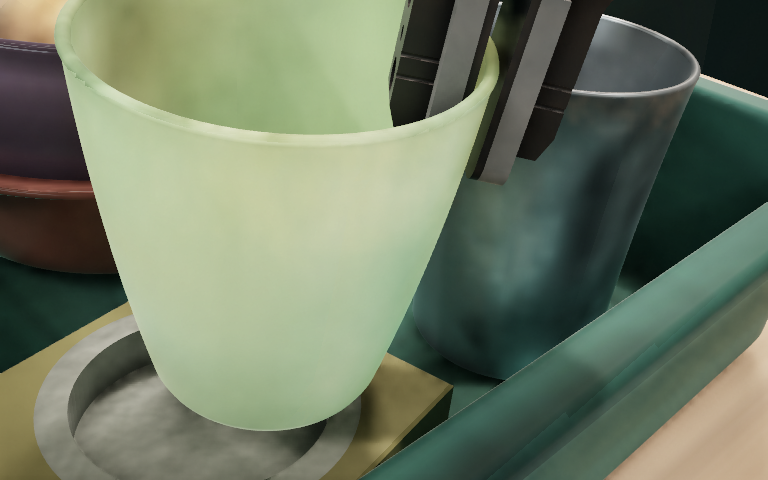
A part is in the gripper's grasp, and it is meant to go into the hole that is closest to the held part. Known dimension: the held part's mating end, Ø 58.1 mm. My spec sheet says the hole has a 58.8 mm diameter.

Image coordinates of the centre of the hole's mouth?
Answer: (203, 394)
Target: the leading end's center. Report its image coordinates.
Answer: (267, 348)
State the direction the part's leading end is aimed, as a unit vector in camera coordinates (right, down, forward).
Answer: [-0.12, 0.79, 0.60]
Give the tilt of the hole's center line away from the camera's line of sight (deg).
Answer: 48°
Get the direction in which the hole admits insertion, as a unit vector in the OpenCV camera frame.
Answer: [-0.10, 0.85, 0.52]
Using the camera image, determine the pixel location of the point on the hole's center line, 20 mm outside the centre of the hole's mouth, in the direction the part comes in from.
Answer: (202, 325)
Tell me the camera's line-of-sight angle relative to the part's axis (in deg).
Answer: 45°
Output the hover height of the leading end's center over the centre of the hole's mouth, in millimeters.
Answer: 5 mm
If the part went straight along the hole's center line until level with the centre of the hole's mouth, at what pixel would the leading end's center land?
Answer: (267, 363)
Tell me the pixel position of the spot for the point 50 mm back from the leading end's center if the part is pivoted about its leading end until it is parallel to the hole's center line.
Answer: (274, 161)
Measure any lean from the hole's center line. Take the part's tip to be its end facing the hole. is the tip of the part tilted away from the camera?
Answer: yes
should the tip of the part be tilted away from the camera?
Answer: no
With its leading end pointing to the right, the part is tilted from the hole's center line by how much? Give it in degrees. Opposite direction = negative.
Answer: -1
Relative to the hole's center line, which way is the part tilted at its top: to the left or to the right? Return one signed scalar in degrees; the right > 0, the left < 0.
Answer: 1
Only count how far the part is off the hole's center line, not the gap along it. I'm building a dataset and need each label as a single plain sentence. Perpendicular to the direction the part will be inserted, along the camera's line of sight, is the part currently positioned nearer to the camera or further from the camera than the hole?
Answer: It is positioned further from the camera.
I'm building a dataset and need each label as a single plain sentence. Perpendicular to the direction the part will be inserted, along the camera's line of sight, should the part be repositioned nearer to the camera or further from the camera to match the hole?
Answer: It should be repositioned nearer to the camera.
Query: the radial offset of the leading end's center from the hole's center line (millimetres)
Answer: 18 mm
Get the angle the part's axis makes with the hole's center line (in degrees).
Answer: 6°
